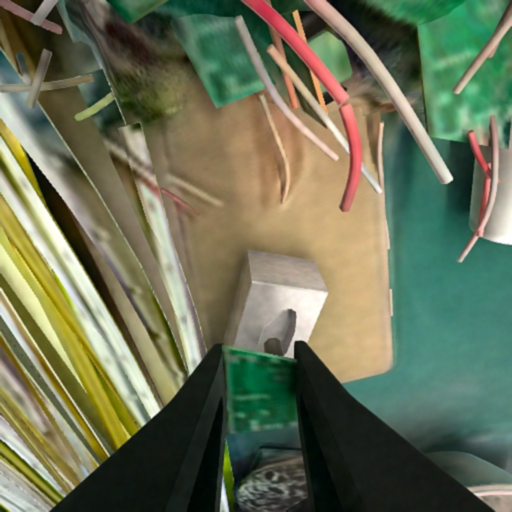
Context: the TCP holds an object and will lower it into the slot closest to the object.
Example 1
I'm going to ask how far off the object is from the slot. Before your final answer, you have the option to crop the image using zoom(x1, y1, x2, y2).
zoom(190, 260, 350, 420)
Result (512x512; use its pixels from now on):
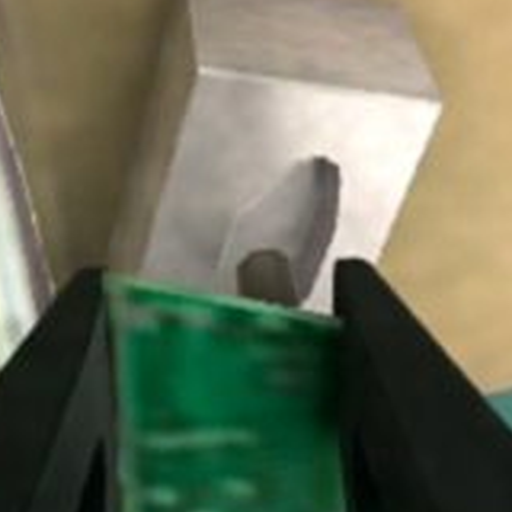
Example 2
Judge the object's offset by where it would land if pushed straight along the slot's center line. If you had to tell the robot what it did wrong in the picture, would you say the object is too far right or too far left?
I'd say it's too far left.
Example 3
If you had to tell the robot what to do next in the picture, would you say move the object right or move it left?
I'd say move it right.
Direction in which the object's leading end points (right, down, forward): [-0.08, -0.50, 0.86]
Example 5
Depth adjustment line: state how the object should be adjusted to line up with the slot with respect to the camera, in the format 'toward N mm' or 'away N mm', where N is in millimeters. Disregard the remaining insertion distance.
away 3 mm
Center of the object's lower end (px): [223, 346]
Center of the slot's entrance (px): [272, 259]
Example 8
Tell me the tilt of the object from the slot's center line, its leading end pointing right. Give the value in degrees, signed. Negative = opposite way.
0
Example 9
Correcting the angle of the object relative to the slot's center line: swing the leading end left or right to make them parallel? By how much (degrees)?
0°
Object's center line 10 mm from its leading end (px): [232, 427]
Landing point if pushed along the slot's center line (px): [211, 250]
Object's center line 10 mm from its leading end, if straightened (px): [233, 428]
